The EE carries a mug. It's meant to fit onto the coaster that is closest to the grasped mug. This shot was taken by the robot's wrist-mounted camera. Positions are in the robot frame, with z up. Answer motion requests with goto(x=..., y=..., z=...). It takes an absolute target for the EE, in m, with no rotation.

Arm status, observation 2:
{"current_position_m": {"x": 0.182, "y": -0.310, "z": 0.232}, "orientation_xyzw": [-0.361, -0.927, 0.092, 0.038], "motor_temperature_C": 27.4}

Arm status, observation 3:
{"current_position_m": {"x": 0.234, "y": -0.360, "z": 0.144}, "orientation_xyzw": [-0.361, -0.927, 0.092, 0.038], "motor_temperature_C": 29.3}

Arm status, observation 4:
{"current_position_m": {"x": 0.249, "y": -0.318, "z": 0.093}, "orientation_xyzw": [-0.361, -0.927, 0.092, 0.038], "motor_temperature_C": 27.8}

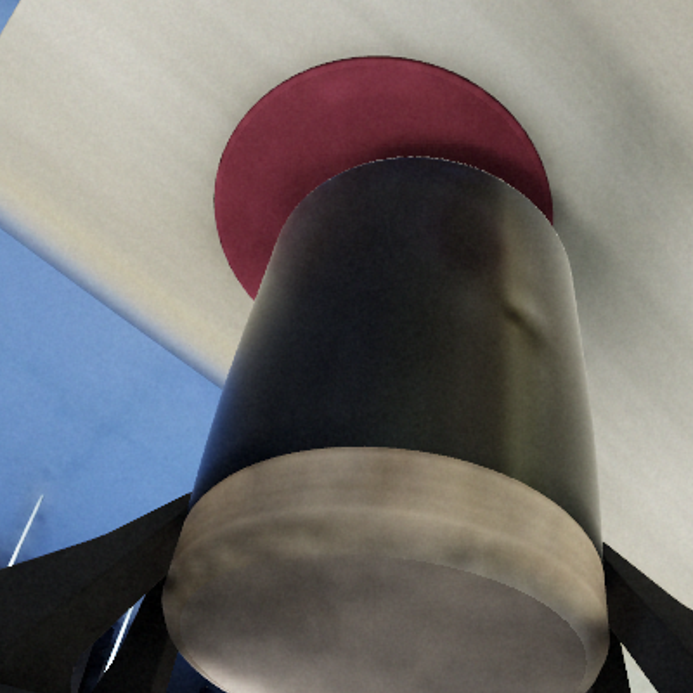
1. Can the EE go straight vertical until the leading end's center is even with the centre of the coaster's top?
goto(x=0.249, y=-0.318, z=0.077)

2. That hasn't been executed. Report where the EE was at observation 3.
{"x": 0.234, "y": -0.360, "z": 0.144}

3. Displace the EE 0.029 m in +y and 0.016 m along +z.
goto(x=0.249, y=-0.289, z=0.109)
